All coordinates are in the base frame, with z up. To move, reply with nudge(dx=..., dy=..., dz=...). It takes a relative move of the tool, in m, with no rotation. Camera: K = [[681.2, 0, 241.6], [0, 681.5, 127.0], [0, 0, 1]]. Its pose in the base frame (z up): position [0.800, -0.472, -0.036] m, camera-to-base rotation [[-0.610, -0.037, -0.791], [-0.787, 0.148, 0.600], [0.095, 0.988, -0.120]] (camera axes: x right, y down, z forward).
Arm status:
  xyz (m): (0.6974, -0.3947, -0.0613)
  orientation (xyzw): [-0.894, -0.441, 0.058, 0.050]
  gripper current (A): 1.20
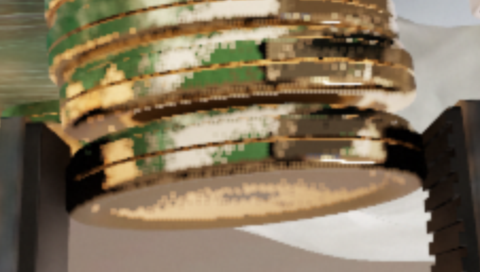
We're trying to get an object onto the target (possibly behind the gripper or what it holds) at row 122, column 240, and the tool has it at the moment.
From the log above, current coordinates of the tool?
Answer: (0.6974, -0.3947, -0.0613)
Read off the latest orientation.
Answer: [-0.894, -0.441, 0.058, 0.050]
